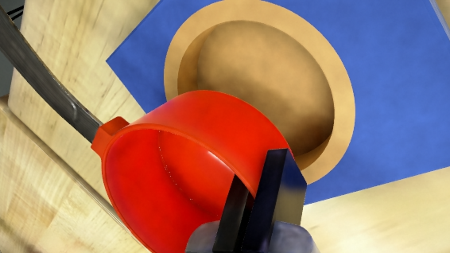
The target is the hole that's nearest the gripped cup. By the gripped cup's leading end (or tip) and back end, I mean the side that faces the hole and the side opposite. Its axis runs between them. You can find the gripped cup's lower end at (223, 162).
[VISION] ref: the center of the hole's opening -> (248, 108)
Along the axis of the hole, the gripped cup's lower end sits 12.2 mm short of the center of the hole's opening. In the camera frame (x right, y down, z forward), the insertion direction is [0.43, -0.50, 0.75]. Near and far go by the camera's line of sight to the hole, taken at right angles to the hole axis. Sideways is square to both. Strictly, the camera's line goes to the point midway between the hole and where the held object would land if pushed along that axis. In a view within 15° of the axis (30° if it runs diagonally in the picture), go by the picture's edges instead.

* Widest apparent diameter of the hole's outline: 171 px
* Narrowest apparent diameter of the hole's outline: 141 px
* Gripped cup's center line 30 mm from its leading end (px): (186, 204)
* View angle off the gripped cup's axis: 45°
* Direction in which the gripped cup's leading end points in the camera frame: [0.43, -0.49, 0.76]
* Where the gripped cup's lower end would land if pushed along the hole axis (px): (235, 148)
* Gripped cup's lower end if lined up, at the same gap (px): (236, 121)
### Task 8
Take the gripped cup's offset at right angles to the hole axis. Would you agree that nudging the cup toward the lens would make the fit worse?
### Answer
No
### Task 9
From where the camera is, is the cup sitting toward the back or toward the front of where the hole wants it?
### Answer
back
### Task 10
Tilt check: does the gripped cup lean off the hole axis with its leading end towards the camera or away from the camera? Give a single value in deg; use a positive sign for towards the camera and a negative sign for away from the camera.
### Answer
-1
